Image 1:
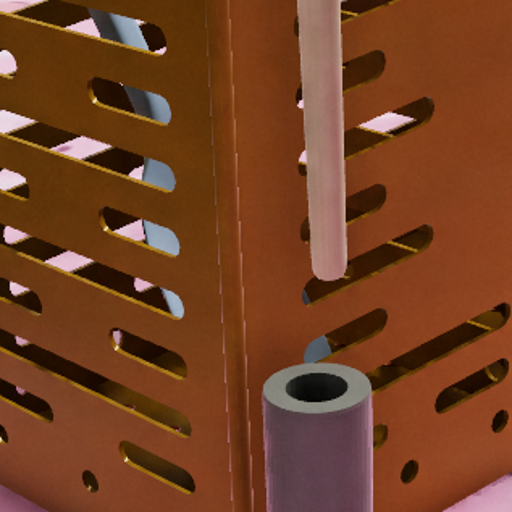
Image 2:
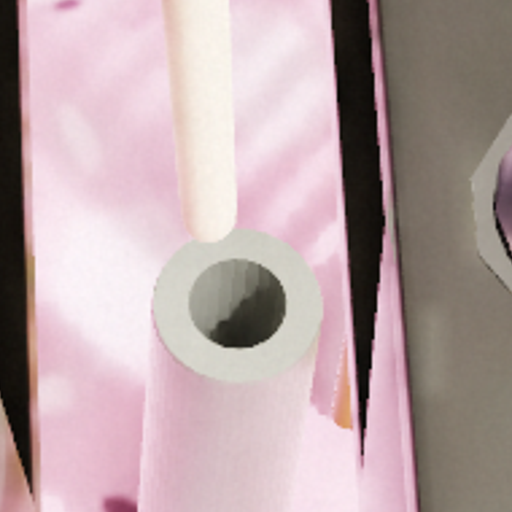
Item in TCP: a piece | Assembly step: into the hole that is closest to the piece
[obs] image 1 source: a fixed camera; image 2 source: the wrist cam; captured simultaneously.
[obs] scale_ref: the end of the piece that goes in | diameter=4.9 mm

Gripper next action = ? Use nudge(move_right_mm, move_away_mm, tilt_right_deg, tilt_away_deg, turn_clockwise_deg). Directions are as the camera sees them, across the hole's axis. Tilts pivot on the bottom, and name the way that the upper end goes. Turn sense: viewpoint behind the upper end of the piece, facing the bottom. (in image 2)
nudge(3.1, 2.8, 4, 0, 0)
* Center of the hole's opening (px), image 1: x=316, y=387
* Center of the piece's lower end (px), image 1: x=329, y=275
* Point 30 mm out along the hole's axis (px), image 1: x=311, y=188
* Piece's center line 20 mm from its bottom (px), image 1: x=324, y=139
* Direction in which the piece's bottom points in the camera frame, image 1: [0.16, 0.81, 0.56]
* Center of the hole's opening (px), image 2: x=237, y=303
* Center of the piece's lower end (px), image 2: x=209, y=223
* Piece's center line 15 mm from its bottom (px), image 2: x=203, y=130
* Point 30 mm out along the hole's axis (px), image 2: x=256, y=129
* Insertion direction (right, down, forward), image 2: [-0.08, 0.65, 0.76]
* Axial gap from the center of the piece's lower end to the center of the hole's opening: 19 mm
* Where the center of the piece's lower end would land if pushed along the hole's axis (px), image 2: x=199, y=329
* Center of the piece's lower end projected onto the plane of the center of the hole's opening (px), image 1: x=332, y=399
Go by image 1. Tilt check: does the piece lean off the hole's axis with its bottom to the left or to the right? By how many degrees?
1 deg right
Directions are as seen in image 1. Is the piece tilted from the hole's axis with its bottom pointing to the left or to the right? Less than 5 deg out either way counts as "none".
none
